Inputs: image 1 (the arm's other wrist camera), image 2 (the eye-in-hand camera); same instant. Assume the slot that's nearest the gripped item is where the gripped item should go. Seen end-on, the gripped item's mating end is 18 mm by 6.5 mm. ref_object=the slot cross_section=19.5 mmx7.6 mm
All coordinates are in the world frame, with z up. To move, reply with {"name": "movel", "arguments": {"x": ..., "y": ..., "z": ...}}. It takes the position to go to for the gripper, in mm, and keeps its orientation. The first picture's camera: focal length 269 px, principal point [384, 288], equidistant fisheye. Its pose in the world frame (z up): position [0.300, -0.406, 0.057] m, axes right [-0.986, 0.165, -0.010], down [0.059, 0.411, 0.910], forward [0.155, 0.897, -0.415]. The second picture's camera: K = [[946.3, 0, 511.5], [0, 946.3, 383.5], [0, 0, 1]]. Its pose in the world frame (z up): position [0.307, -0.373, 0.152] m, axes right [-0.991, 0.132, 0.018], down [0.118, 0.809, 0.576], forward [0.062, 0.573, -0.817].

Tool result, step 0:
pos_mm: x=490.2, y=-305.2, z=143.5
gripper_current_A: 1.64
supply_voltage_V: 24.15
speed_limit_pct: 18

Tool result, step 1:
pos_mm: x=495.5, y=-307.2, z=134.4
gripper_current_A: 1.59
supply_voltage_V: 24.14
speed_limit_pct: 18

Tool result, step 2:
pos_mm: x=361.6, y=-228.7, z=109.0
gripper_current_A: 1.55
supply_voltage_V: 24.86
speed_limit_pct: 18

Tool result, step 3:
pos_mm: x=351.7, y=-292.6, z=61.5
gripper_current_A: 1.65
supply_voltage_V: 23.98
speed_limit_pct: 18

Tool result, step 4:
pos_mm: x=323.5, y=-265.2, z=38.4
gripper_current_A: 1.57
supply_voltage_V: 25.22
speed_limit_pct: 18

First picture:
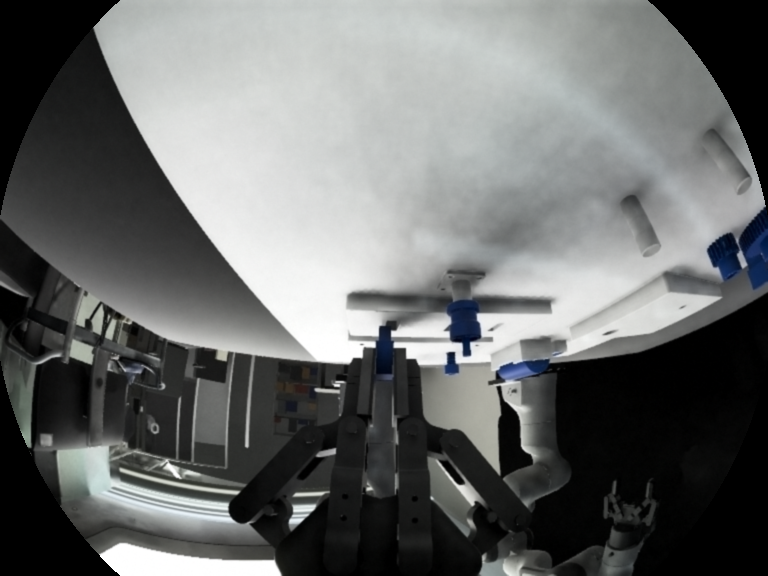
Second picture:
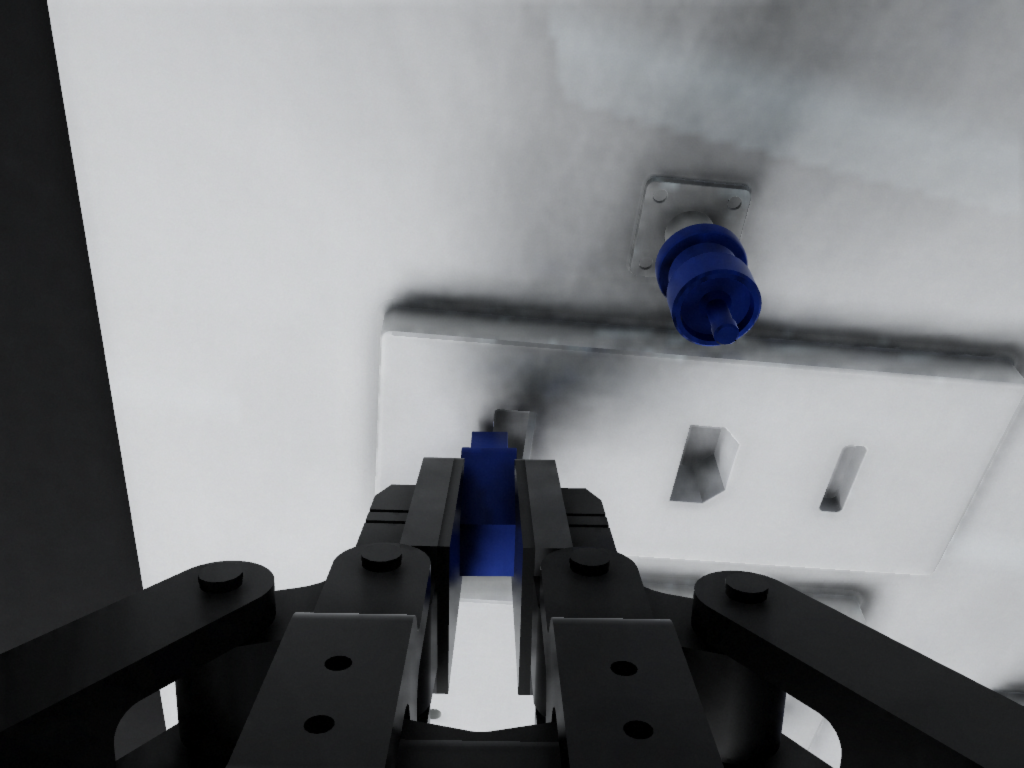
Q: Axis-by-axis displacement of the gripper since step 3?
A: x=-28.2, y=27.4, z=-23.1
